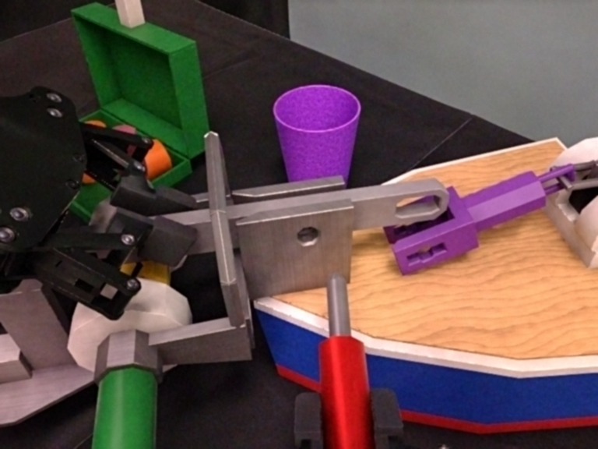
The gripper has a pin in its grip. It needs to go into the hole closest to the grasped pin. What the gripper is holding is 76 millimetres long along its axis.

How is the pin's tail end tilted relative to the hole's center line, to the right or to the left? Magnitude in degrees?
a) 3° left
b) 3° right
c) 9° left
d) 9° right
c
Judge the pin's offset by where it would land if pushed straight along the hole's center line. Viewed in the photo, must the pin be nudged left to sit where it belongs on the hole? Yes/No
Yes
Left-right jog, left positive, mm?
6.8 mm
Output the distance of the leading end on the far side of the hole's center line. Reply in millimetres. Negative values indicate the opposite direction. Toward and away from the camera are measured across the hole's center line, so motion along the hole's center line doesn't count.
2.6
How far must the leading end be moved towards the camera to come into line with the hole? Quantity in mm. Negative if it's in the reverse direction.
2.6
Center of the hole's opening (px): (308, 236)
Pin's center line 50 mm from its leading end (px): (344, 390)
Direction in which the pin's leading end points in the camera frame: [-0.01, -0.71, 0.70]
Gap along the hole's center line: 22.7 mm
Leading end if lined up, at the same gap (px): (318, 275)
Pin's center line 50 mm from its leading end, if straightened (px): (367, 387)
